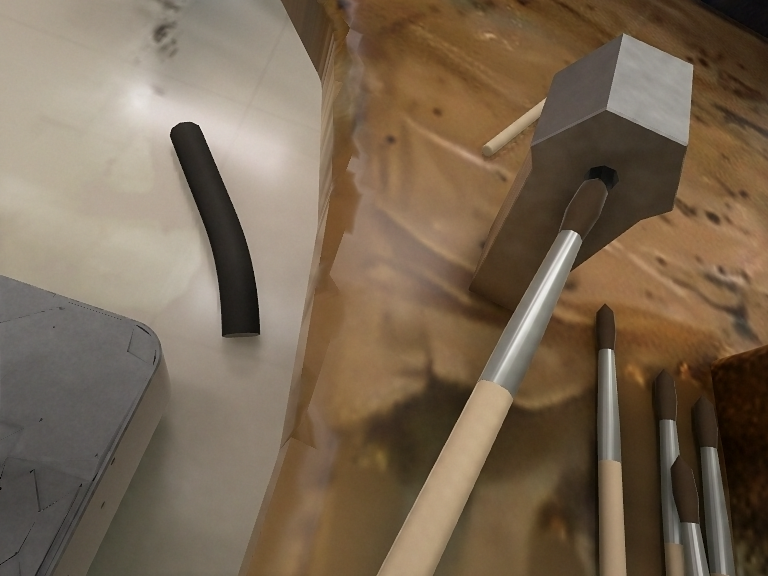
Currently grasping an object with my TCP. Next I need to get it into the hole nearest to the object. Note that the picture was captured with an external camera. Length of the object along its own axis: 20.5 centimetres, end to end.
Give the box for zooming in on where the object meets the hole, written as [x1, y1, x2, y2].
[520, 110, 690, 280]
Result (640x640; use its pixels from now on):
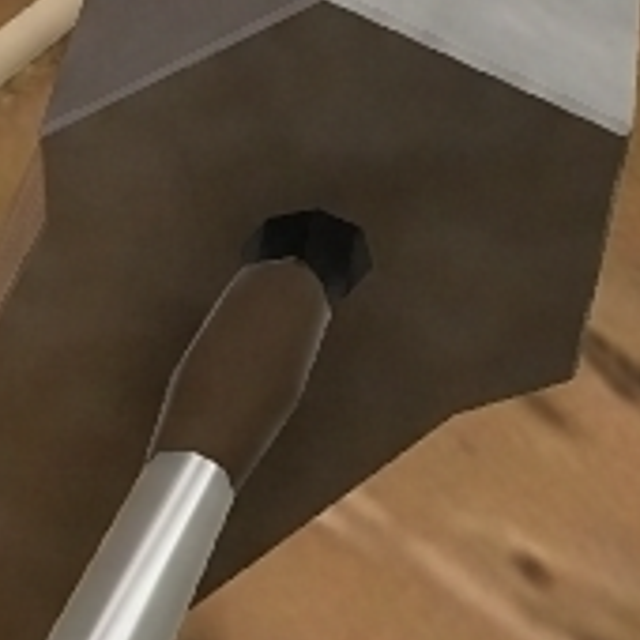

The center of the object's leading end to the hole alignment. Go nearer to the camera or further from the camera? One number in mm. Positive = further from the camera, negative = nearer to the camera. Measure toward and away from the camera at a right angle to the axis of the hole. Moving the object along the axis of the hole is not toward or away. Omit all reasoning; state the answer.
2.4

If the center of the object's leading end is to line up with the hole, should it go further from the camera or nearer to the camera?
Further

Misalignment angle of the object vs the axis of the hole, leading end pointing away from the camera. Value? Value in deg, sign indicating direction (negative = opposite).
-1

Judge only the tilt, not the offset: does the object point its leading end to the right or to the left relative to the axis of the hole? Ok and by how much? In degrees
Right, 9 degrees

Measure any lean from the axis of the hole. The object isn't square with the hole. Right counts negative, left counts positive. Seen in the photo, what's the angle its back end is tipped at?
9°
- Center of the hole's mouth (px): (305, 258)
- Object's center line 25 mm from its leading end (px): (140, 580)
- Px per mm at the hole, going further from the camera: 14.2
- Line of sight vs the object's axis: 41 degrees
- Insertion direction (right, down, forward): [0.37, -0.77, 0.52]
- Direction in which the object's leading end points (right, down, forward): [0.51, -0.73, 0.45]
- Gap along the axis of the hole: 2.7 mm
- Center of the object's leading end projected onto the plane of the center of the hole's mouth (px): (306, 224)
